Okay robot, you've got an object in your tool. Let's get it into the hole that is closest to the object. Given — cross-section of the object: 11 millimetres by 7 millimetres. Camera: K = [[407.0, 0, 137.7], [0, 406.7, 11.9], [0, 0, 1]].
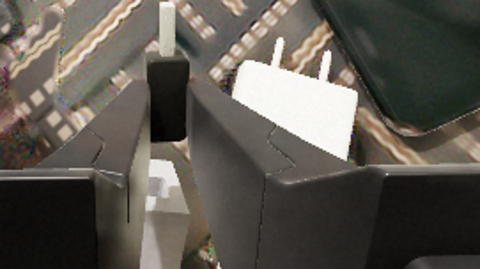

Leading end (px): (165, 136)
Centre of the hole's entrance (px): (145, 185)
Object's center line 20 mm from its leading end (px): (166, 68)
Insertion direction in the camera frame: [-0.17, 0.97, 0.15]
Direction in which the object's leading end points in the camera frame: [0.00, 0.96, 0.28]
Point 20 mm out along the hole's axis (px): (156, 123)
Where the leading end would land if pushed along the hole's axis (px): (152, 205)
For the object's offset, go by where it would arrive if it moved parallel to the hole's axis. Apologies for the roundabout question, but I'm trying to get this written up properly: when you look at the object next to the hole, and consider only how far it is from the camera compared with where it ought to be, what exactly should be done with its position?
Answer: Move it farther from the camera
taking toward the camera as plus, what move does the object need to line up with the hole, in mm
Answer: -8.8 mm
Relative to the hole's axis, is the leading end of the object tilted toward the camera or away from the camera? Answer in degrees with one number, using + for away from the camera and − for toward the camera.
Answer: 9
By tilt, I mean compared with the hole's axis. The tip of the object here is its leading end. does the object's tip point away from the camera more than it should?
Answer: yes
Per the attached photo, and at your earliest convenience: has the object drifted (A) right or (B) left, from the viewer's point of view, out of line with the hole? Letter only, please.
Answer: A
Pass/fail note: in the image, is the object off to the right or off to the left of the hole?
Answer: Off to the right
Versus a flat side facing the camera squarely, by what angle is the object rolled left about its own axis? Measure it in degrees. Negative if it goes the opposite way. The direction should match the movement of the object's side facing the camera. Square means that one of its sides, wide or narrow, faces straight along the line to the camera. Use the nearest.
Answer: -10
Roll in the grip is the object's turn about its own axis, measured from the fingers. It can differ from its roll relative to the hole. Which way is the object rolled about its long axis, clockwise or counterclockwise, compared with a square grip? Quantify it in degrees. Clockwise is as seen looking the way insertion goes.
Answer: Counterclockwise, 4°
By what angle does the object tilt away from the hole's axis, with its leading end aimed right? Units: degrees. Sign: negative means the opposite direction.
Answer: 9
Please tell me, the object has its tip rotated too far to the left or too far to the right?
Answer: Too far to the right.
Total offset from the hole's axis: 9.3 mm
